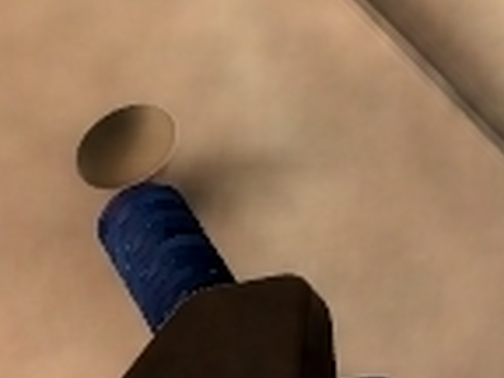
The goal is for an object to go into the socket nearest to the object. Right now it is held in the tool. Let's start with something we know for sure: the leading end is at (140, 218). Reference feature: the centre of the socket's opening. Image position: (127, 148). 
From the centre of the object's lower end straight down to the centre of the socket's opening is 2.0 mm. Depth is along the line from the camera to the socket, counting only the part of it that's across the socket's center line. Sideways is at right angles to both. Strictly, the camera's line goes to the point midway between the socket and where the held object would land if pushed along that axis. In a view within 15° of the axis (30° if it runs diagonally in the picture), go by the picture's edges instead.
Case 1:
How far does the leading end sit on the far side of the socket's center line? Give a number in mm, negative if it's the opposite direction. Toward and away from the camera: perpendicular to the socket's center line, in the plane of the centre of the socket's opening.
6
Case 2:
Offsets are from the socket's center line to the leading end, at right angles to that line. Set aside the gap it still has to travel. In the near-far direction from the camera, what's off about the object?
It's too far from the camera.
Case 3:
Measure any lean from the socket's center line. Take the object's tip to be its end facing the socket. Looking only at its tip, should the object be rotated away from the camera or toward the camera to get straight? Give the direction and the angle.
Toward the camera, 6.6°
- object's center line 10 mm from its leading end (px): (181, 286)
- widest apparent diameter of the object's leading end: 94 px
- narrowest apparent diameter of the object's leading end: 71 px
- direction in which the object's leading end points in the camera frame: [-0.36, -0.49, 0.80]
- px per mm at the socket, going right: 11.7
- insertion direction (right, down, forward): [-0.40, -0.57, 0.72]
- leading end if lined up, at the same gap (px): (135, 162)
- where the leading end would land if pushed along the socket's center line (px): (132, 203)
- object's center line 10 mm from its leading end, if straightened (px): (186, 294)
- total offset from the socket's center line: 7 mm
